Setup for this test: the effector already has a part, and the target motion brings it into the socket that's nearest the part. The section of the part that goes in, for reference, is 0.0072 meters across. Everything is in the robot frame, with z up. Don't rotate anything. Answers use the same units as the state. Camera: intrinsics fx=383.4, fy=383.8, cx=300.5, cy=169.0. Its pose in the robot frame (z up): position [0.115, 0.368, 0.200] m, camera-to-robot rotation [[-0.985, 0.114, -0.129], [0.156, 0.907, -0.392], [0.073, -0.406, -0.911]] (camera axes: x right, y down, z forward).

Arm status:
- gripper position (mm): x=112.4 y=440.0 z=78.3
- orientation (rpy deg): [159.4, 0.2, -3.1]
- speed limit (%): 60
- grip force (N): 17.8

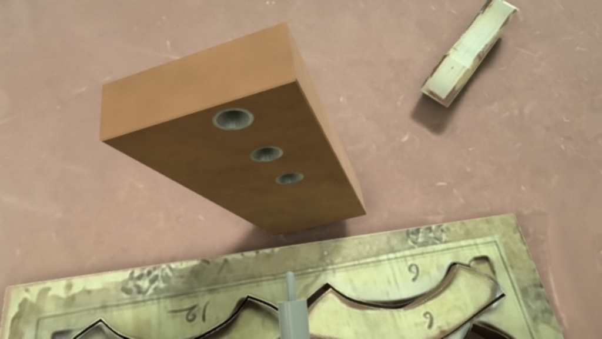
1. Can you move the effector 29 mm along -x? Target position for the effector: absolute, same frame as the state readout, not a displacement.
x=83.4 y=440.0 z=78.3
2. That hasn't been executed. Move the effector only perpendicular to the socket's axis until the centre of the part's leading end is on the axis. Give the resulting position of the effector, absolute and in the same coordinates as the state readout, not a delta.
x=114.2 y=440.0 z=76.2
